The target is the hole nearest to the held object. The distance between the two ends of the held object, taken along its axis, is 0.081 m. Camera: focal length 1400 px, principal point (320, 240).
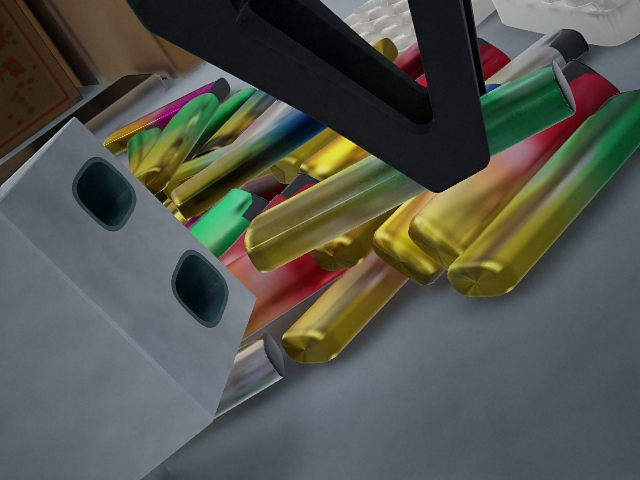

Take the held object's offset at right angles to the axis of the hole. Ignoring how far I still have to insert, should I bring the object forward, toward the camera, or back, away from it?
I should bring it forward.
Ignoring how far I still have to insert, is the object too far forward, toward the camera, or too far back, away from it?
It's too far back.
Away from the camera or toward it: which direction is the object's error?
Away from the camera.
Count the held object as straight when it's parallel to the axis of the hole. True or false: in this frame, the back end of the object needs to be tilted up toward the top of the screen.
True
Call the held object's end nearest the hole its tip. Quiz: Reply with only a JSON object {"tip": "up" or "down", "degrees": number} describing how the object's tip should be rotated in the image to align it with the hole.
{"tip": "down", "degrees": 12}
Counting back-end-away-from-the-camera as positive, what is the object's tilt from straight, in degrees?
4 degrees
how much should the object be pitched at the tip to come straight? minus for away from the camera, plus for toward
-4°
